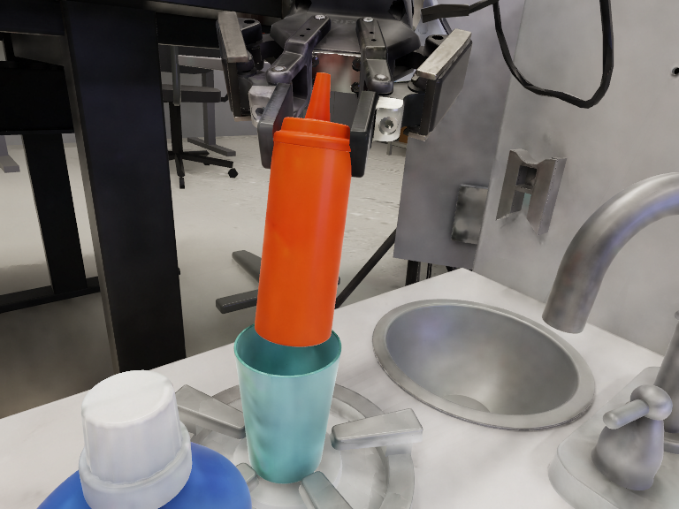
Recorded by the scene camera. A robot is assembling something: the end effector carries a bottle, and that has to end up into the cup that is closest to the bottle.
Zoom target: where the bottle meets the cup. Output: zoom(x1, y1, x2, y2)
zoom(100, 40, 500, 440)
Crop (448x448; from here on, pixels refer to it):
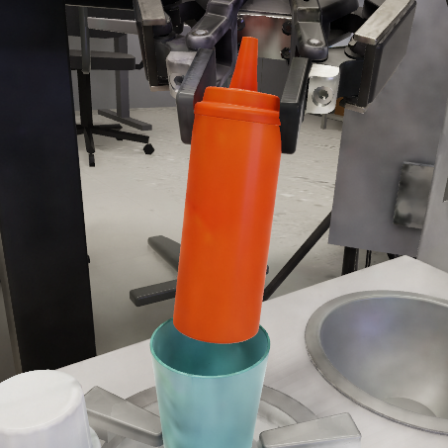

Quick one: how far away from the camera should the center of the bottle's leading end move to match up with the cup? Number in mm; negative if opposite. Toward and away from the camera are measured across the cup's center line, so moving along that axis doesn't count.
-2

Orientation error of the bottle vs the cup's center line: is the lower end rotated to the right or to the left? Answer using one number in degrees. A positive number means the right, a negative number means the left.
-4

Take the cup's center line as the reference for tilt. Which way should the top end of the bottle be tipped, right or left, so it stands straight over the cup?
It should be tipped left.

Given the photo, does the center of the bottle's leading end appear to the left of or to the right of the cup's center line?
right

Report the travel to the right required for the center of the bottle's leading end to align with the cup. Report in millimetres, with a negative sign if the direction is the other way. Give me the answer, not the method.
-2

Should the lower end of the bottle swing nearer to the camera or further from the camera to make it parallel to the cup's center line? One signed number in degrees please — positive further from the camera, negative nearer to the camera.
9

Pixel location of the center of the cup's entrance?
(211, 340)

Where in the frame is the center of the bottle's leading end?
(216, 325)

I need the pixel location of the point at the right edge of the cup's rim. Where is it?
(267, 341)

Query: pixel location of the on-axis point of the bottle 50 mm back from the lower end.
(229, 205)

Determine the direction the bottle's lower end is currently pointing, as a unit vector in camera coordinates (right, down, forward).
[-0.13, 0.97, 0.23]

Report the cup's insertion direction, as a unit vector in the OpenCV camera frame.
[-0.07, 0.92, 0.38]

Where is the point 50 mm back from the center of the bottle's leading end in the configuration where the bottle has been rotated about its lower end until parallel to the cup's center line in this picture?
(220, 210)

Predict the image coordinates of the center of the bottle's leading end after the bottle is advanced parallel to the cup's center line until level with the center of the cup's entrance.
(215, 337)
